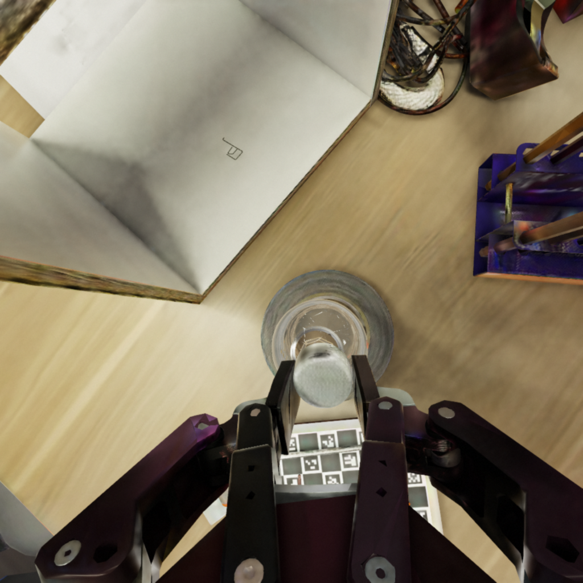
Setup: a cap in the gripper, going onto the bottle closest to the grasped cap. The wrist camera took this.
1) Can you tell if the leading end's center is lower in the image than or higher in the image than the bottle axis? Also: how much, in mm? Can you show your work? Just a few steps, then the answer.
Leading end at (322, 369), bottle at (318, 358)
Gap along the axis ≈ 24.2 mm
Pushed straight on, it lands at (323, 362)
Its miss has a component of 4.7 px down in the image
Scale that way ≈ 1.91 px/mm
Offset = 4.7 / 1.91 = 2.5 mm
So: lower, 2.5 mm

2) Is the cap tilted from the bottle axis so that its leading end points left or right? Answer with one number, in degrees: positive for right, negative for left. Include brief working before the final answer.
Leading end at (322, 369)
10 mm back along its center line: (322, 380)
If it were straight, that would be at (322, 372)
The difference has a component of 0.5 px left
At about 2.32 px/mm, that's 0.5 / 2.32 = 0.2 mm
Its rear end leans asin(0.2 / 10) = 1° that way, so its leading end points right
So: 1

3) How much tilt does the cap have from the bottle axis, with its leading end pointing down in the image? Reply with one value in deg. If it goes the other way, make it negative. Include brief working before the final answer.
Leading end at (322, 369)
10 mm back along its center line: (322, 380)
If it were straight, that would be at (322, 372)
The difference has a component of 8.1 px down in the image
At about 2.35 px/mm, that's 8.1 / 2.35 = 3.4 mm
Its rear end leans asin(3.4 / 10) = 20° that way, so its leading end points up in the image
So: -20

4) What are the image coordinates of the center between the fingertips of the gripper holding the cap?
(324, 375)

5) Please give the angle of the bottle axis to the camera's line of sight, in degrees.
6 degrees

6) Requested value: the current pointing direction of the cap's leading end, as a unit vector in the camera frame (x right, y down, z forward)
[0.12, -0.27, 0.96]
